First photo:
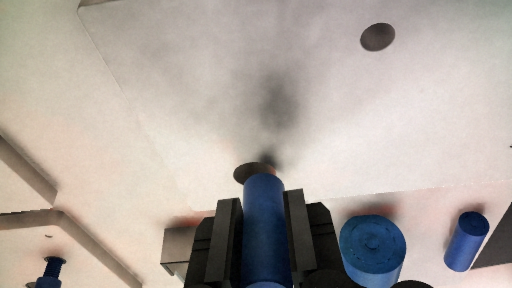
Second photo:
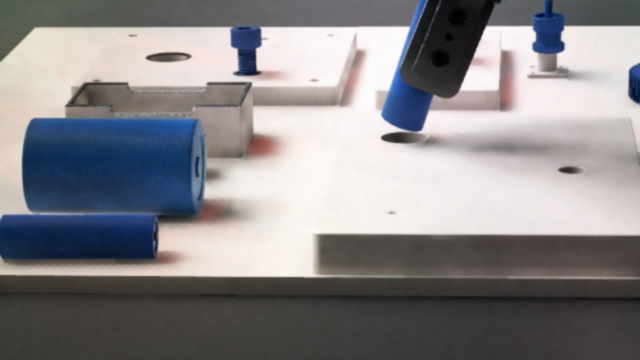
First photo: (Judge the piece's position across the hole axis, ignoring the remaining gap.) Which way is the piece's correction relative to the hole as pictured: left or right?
Left
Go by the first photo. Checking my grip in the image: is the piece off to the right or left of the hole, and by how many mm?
Right, 3.5 mm
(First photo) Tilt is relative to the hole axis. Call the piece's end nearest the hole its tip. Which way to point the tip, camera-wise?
Toward the camera.
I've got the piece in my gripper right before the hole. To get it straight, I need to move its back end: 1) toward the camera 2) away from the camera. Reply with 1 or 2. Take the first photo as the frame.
2
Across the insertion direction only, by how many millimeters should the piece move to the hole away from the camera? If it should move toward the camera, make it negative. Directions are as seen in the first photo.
-0.6 mm
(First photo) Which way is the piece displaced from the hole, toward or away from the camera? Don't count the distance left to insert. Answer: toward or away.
away
